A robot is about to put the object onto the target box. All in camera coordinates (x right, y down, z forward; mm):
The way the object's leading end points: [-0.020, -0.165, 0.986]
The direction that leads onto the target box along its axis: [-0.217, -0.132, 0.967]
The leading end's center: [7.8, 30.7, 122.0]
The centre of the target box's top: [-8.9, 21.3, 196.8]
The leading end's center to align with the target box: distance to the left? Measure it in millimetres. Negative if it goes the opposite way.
0.0

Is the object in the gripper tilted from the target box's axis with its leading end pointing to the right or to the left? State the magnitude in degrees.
right, 11°

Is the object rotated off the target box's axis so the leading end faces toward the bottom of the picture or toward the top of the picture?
up

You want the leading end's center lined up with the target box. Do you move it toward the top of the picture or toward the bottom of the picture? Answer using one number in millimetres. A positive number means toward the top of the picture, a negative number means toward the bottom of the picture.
-0.8
